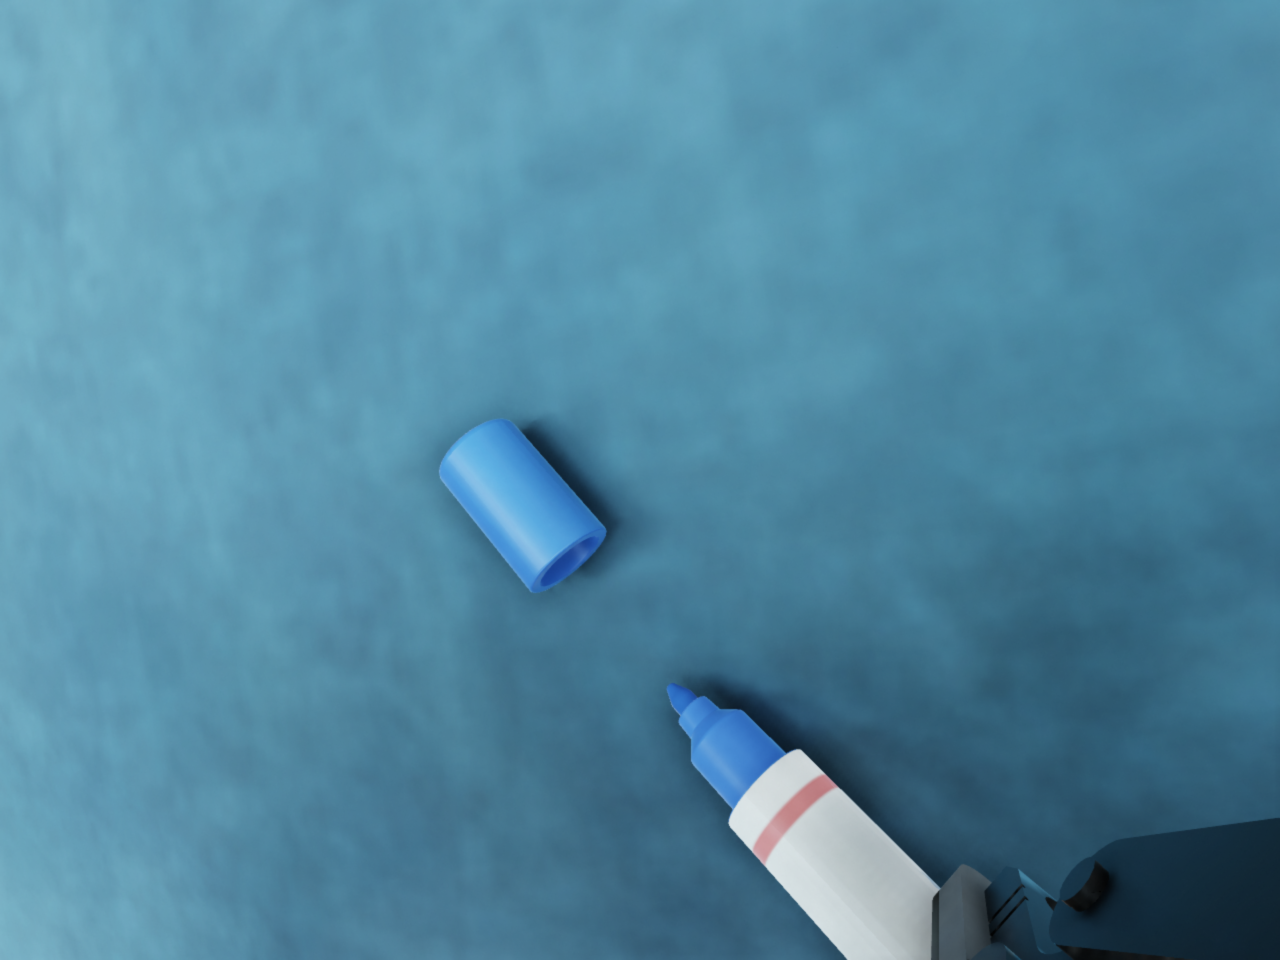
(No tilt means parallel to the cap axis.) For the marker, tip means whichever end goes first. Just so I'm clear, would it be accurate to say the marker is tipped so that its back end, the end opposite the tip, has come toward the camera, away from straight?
Yes
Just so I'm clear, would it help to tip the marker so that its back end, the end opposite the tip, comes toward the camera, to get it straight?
No
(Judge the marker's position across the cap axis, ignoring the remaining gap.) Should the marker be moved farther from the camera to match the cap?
No
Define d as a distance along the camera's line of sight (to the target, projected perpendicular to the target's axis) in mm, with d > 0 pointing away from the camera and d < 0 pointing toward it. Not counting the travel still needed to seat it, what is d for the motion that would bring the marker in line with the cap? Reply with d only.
-4.4
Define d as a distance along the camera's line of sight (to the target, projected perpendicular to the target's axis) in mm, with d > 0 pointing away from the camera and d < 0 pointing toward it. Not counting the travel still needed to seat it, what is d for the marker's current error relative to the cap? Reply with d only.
4.4
